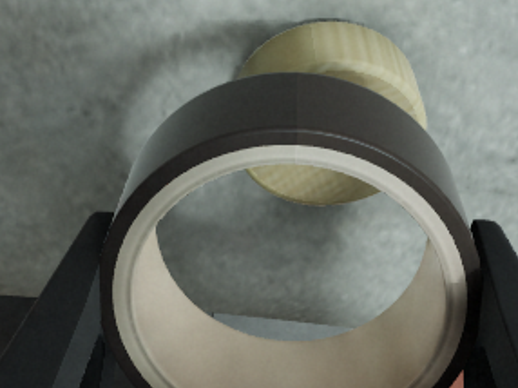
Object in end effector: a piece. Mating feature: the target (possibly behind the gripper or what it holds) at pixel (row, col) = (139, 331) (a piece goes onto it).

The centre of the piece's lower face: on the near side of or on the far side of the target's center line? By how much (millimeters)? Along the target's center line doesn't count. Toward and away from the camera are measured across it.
near side, 3.6 mm
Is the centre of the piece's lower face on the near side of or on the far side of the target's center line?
near side
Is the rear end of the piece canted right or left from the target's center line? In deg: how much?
left, 4 degrees
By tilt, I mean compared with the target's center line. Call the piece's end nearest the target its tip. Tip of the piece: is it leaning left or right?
Right.
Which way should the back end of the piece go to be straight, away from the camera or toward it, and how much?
Away from the camera, 15 degrees.
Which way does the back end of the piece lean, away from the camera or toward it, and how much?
Toward the camera, 15 degrees.
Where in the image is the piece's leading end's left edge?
(125, 242)
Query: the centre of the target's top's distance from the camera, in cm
14.8 cm
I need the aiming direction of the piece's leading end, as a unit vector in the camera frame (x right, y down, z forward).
[0.03, -0.29, 0.96]
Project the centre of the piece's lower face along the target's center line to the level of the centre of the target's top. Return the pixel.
(281, 130)
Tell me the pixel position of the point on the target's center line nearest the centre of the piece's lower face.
(348, 236)
